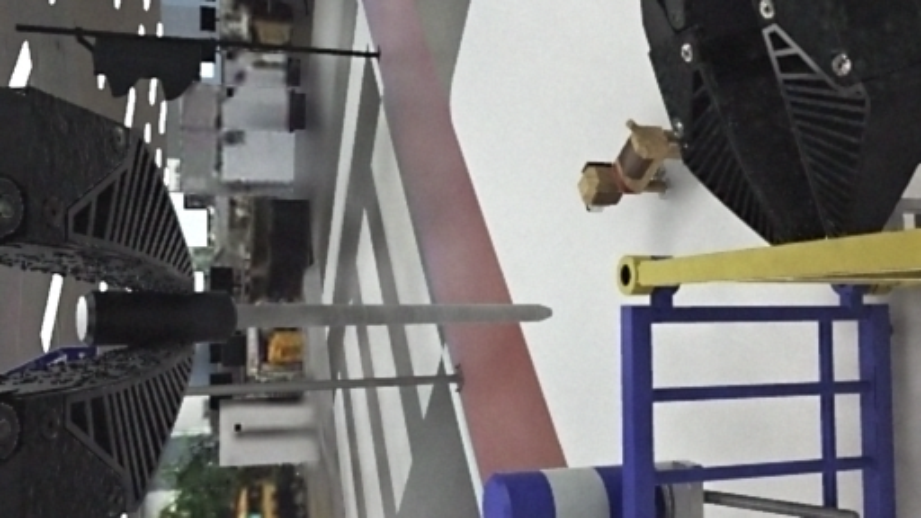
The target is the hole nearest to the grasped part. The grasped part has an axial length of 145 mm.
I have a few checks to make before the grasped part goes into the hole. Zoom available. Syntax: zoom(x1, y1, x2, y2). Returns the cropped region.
zoom(500, 210, 730, 440)
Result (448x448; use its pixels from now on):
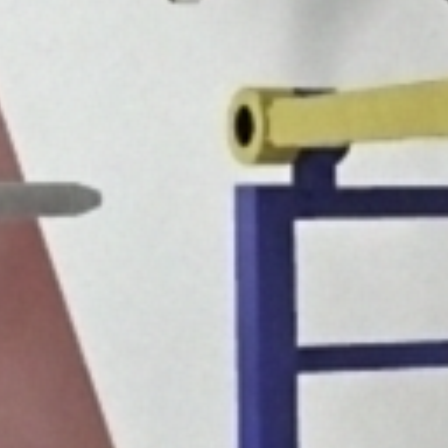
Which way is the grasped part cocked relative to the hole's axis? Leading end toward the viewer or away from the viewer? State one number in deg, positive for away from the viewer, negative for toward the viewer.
+20
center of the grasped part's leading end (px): (95, 199)
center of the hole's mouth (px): (243, 126)
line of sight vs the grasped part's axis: 47°
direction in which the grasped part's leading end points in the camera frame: [0.80, 0.03, 0.60]
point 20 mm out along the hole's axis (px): (139, 125)
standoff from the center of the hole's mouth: 27.2 mm
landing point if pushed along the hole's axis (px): (238, 197)
